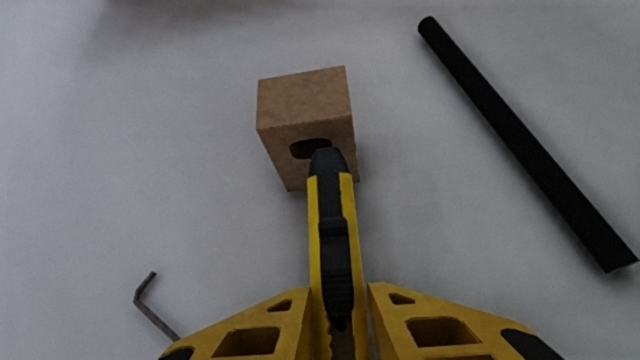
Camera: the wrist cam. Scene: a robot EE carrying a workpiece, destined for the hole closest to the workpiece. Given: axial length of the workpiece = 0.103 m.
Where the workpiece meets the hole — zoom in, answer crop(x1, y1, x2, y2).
crop(150, 50, 440, 340)
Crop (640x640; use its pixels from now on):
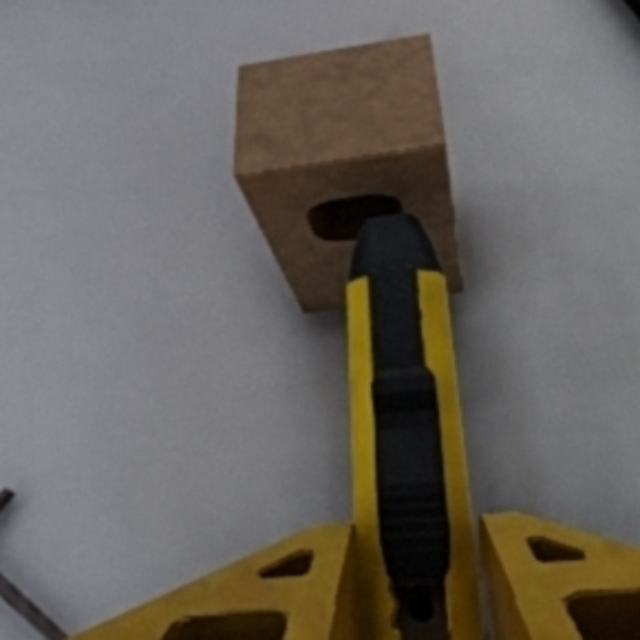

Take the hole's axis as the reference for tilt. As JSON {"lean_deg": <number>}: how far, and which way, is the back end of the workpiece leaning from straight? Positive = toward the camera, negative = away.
{"lean_deg": -5}

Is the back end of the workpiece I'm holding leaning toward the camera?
No.

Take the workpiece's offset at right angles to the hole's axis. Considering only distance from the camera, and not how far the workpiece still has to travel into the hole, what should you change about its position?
Move it farther from the camera

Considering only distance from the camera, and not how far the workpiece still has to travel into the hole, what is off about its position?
It is too close to the camera
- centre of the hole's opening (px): (356, 218)
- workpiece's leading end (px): (392, 226)
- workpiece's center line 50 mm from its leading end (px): (417, 578)
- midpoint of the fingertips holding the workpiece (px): (415, 550)
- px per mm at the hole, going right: 6.1
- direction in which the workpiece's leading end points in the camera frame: [-0.05, -0.90, 0.43]
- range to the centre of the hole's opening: 12.5 cm
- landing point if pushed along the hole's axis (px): (389, 191)
